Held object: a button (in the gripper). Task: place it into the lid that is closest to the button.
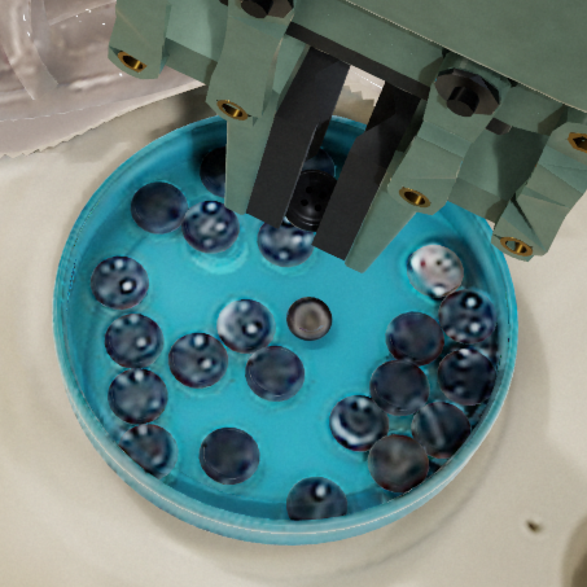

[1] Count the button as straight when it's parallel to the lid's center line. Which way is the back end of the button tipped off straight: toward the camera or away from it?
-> The back end is tipped toward the camera.

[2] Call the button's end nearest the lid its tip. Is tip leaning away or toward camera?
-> away

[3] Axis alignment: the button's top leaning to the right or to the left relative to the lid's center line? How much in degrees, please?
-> 4° right

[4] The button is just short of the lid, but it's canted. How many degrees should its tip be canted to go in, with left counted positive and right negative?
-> -4°

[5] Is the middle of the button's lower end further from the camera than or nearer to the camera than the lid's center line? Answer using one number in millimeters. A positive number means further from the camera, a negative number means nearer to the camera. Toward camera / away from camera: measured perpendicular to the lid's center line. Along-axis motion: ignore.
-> 6.5

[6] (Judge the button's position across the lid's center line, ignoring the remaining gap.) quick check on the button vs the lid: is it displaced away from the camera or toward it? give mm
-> away from the camera, 6.5 mm
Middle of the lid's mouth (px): (287, 306)
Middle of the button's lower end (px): (311, 203)
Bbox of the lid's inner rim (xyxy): [61, 114, 510, 519]
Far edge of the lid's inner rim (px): (323, 117)
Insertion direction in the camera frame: [-0.05, 0.45, 0.89]
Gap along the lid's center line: 35.4 mm
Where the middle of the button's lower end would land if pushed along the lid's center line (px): (296, 281)
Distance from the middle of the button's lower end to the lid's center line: 6.6 mm
